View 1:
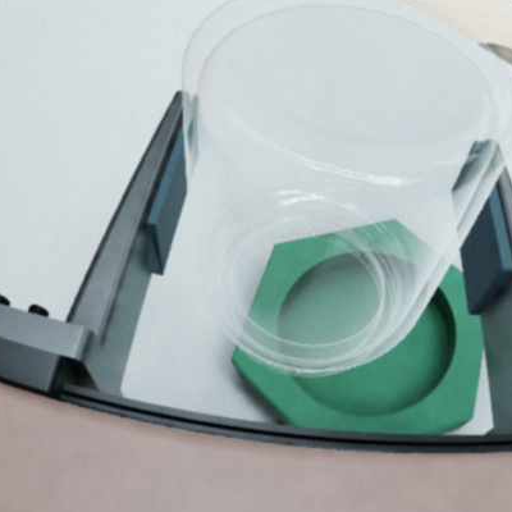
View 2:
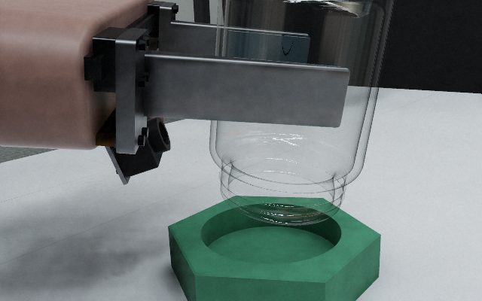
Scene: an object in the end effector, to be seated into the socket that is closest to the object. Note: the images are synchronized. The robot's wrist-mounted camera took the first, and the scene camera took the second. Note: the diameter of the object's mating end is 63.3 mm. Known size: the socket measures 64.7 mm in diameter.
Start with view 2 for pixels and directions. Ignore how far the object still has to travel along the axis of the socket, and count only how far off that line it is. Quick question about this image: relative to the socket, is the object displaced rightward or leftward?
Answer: It's displaced rightward.
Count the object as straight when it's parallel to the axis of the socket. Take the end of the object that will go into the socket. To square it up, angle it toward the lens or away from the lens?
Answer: Toward the lens
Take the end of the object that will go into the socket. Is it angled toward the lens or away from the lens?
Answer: Away from the lens
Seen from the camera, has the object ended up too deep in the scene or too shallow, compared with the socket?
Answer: Too deep
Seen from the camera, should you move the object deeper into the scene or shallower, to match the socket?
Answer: Shallower
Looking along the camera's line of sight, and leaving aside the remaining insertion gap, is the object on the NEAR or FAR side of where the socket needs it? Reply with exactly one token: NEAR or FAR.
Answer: FAR
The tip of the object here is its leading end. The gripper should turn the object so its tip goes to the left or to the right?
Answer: So the tip goes to the right.
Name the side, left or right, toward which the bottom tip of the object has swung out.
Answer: left
